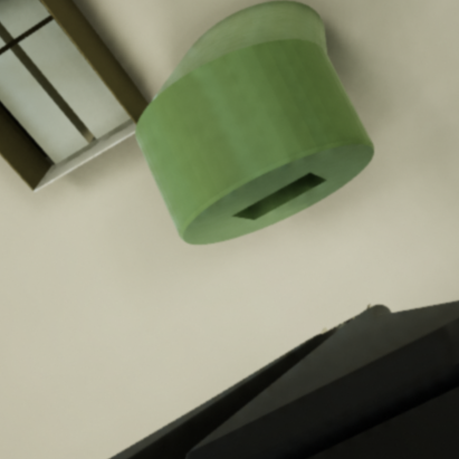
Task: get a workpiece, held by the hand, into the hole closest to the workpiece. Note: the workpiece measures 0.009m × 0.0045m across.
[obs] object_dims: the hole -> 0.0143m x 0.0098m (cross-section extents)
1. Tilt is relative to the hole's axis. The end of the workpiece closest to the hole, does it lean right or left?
It leans left.

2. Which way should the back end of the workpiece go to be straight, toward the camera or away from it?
Toward the camera, by 11°.

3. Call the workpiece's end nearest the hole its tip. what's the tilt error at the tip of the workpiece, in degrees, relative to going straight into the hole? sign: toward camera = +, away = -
+11°

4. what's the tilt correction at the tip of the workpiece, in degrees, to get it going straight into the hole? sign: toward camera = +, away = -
-11°

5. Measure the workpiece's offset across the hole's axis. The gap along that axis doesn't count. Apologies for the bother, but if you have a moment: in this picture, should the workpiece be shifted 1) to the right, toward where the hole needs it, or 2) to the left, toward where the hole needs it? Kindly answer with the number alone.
2

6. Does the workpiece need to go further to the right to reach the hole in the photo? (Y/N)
N

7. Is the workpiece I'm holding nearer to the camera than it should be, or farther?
It's farther than it should be.

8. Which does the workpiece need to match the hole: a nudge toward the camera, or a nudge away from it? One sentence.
It needs a nudge toward the camera.

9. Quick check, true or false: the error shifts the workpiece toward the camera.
False
